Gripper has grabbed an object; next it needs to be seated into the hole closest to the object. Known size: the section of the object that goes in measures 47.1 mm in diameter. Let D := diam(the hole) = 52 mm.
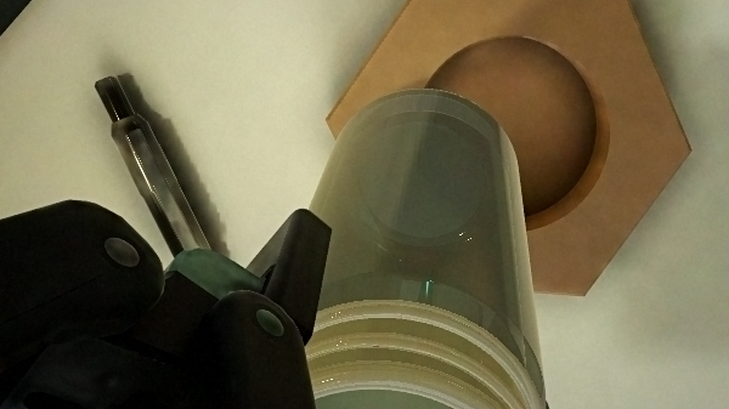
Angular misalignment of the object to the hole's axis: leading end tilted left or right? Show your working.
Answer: Leading end at (424, 174)
50 mm back along its center line: (411, 279)
If it were straight, that would be at (432, 217)
The difference has a component of 21.2 px left
At about 5.16 px/mm, that's 21.2 / 5.16 = 4.1 mm
Its tail end leans asin(4.1 / 50) = 5° that way, so its leading end points right
So: right

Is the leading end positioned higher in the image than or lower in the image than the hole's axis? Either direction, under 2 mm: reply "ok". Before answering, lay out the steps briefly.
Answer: Leading end at (424, 174), hole at (511, 135)
Gap along the axis ≈ 8.5 mm
Pushed straight in, it lands at (423, 168)
Its miss has a component of 32.4 px down in the image
Scale that way ≈ 3.79 px/mm
Offset = 32.4 / 3.79 = 8.5 mm
So: lower

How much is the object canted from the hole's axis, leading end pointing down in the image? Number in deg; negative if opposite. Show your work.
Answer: Leading end at (424, 174)
50 mm back along its center line: (411, 279)
If it were straight, that would be at (432, 217)
The difference has a component of 64.0 px down in the image
At about 5.02 px/mm, that's 64.0 / 5.02 = 12.7 mm
Its tail end leans asin(12.7 / 50) = 15° that way, so its leading end points up in the image
So: -15

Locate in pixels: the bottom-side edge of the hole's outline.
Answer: (510, 232)

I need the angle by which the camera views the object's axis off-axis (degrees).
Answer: 25

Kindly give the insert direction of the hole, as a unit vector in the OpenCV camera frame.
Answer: [-0.05, -0.14, 0.99]

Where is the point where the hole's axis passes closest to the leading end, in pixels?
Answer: (516, 139)

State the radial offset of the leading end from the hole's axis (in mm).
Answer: 24.6

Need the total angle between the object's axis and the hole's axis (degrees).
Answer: 16
